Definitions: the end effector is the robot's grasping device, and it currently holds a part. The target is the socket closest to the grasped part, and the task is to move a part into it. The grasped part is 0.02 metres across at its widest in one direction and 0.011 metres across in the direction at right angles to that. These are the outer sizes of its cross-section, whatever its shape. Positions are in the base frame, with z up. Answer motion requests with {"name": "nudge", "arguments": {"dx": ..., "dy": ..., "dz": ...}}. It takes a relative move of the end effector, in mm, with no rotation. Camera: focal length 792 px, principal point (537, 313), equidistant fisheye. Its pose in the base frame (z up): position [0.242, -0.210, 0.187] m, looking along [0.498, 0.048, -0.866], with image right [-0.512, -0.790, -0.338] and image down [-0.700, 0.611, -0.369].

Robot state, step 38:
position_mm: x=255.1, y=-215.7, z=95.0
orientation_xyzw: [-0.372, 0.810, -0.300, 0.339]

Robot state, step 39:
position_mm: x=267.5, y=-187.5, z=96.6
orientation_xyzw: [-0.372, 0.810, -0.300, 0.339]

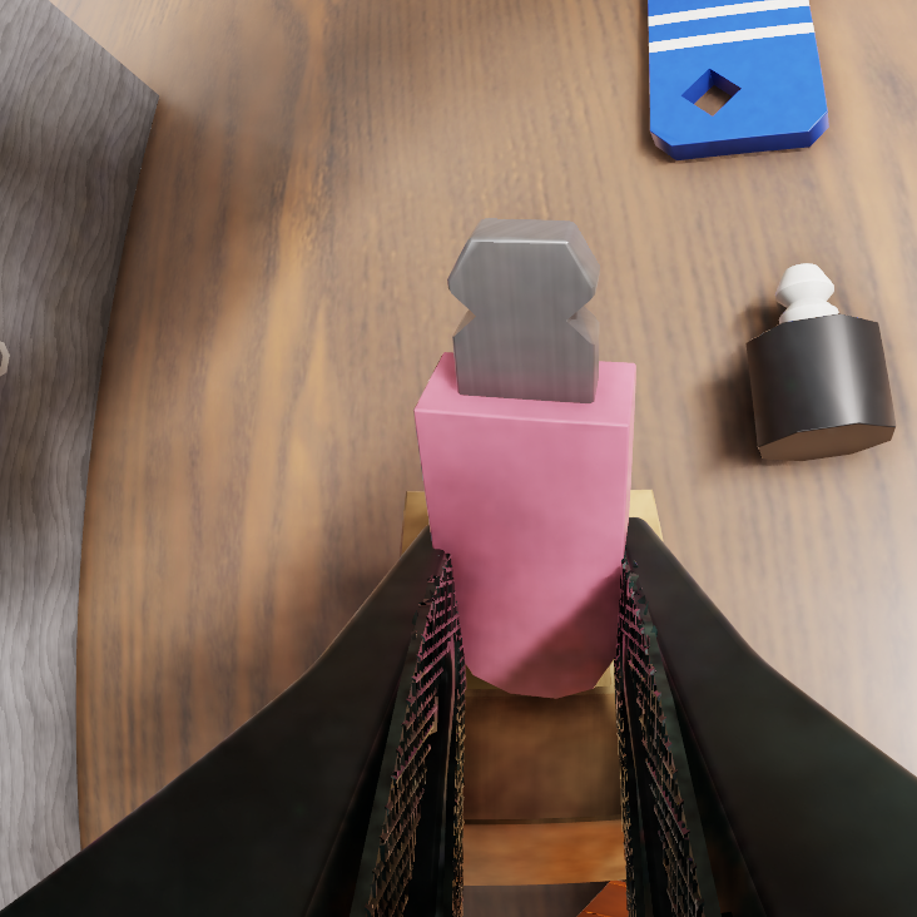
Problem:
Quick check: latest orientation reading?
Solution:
[-0.372, 0.810, -0.300, 0.339]

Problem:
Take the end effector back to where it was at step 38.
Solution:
{"name": "nudge", "arguments": {"dx": -12.4, "dy": -28.2, "dz": -1.6}}

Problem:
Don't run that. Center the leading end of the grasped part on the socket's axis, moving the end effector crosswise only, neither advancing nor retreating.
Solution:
{"name": "nudge", "arguments": {"dx": 5.9, "dy": -1.7, "dz": -3.5}}
